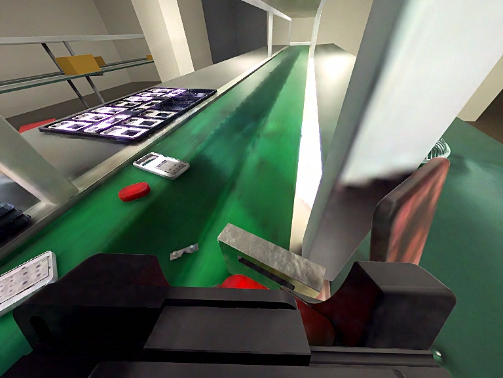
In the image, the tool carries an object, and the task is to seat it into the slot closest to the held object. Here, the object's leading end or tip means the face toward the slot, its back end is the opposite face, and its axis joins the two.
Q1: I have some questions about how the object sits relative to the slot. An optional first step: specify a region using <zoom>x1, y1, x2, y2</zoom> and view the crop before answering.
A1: <zoom>230, 220, 330, 320</zoom>
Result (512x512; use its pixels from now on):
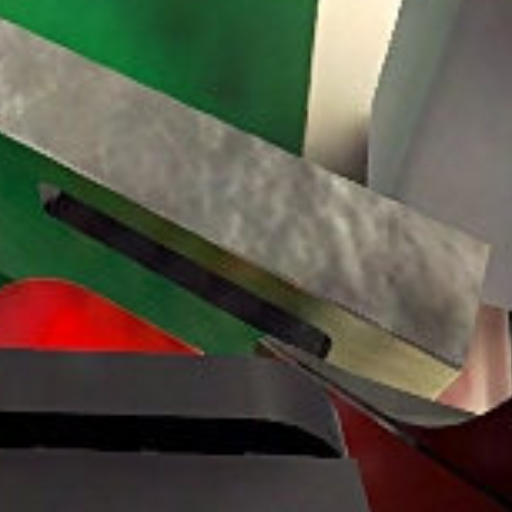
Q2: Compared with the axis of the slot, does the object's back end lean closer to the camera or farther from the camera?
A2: Closer
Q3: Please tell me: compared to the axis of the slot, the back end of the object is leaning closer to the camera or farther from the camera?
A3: Closer
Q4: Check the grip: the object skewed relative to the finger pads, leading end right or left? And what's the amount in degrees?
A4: Can't tell exactly from this view: somewhere between 17° left and 32° right. I'd look again from closer, or from another side.
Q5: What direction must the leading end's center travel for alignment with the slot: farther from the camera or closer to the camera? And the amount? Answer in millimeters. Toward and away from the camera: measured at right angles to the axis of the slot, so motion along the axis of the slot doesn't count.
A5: Farther, 0.4 mm
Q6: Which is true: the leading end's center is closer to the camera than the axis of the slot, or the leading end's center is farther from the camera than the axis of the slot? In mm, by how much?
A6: Closer, 0.4 mm
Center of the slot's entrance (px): [174, 268]
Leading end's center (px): [145, 334]
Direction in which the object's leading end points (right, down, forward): [0.45, -0.47, 0.76]
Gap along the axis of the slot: 12.5 mm
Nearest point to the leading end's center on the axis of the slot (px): [144, 334]
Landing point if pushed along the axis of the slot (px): [175, 268]
